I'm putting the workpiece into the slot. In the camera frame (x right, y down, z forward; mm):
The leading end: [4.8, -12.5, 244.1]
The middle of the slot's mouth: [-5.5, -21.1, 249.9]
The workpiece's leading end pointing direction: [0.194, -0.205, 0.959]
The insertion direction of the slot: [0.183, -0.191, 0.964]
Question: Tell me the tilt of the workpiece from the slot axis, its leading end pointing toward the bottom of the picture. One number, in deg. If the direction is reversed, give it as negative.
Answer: -1
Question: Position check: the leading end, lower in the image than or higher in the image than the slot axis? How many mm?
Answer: 7.4 mm lower
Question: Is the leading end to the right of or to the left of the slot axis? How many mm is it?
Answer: 11.5 mm right
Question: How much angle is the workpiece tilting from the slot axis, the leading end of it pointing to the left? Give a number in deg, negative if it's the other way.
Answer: -1
